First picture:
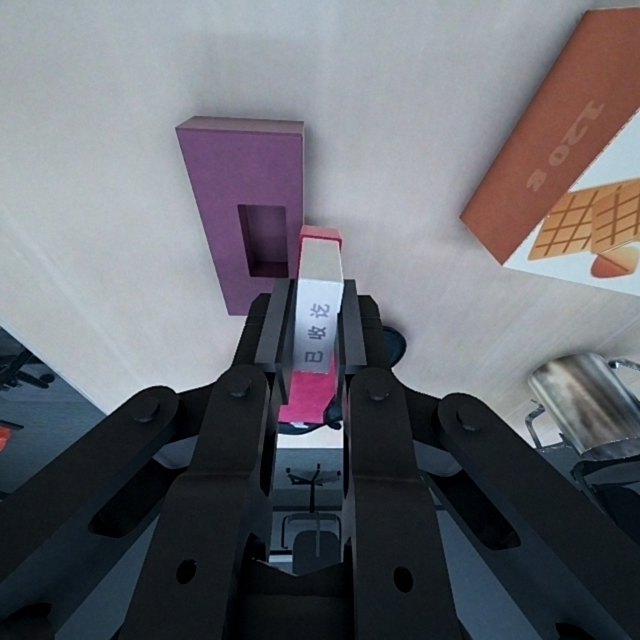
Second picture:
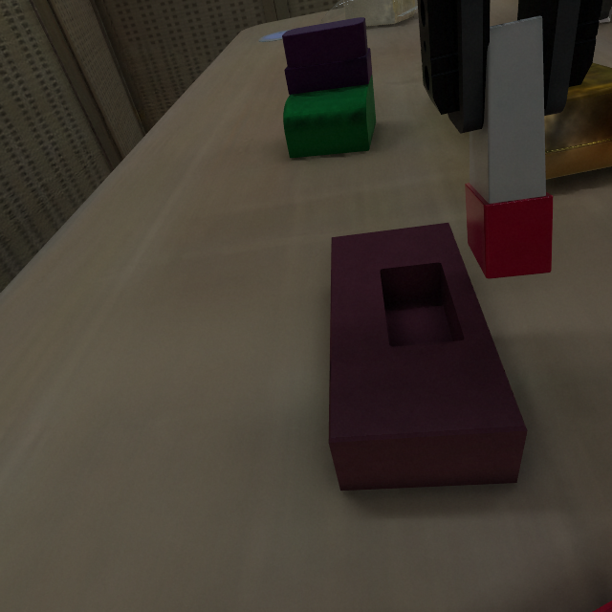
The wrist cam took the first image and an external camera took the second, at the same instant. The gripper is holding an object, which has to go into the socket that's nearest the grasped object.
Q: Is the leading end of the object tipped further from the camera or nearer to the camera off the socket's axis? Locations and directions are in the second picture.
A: Nearer

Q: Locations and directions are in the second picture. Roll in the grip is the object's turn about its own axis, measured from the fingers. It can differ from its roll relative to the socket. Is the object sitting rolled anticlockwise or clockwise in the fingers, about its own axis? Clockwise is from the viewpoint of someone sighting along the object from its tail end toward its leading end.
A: Clockwise

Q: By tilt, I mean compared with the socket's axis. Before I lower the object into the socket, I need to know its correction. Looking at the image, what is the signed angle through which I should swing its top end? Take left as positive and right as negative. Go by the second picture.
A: -5°

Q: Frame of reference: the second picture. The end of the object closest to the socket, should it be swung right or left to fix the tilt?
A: It should be swung left.

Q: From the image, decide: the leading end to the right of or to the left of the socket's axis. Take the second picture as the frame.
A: Right

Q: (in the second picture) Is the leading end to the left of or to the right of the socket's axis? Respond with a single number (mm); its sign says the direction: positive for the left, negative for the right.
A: -28

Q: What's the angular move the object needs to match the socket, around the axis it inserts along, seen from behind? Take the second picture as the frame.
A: 4 degrees counterclockwise
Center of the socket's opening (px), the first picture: (265, 245)
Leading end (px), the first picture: (316, 265)
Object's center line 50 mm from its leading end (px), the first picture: (315, 309)
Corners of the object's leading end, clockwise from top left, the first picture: (302, 224), (339, 228), (329, 300), (297, 296)
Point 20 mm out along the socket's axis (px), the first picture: (260, 266)
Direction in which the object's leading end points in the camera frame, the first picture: [0.00, -0.49, 0.87]
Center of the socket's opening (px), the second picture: (417, 300)
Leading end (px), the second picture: (504, 256)
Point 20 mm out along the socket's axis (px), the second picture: (416, 253)
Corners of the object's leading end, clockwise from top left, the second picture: (467, 243), (519, 237), (552, 272), (486, 279)
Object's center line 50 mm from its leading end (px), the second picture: (501, 89)
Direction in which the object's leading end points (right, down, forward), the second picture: [0.17, 0.91, 0.37]
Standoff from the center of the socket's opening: 16 mm
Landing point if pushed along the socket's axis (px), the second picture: (500, 294)
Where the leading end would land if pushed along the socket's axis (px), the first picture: (316, 248)

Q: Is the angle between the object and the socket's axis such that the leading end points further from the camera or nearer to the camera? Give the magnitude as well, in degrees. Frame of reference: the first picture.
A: Further, 16 degrees

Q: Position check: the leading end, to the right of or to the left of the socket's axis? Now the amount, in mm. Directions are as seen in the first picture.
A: Right, 28 mm

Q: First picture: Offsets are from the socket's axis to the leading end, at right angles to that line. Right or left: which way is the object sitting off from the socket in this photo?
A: right
